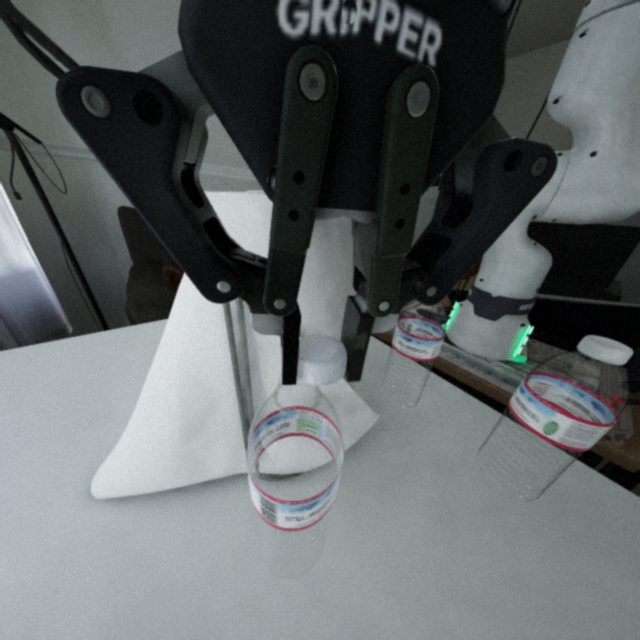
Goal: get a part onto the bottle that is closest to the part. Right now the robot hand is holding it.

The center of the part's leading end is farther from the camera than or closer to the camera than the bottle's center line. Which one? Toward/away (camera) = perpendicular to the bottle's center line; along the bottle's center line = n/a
Closer
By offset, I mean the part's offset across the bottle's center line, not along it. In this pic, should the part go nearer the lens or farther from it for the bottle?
Farther
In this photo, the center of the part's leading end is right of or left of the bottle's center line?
Right
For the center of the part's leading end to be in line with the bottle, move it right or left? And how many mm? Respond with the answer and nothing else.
10.6 mm left
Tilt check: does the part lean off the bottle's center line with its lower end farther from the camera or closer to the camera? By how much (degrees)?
1 degree farther
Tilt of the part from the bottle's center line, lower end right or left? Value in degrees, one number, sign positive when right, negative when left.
0
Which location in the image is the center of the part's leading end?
(318, 366)
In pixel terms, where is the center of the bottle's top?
(298, 380)
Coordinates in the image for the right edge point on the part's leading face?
(345, 367)
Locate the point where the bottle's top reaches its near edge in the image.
(296, 395)
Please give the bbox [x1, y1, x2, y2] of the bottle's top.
[278, 367, 318, 395]
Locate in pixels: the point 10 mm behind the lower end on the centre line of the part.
(320, 350)
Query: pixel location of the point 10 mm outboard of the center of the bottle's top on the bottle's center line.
(298, 365)
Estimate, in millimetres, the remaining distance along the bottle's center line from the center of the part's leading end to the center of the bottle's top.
11.8 mm
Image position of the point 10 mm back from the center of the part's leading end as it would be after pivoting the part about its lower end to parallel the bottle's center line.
(320, 350)
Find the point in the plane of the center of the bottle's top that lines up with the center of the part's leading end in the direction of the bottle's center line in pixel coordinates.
(317, 383)
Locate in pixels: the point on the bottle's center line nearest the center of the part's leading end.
(299, 363)
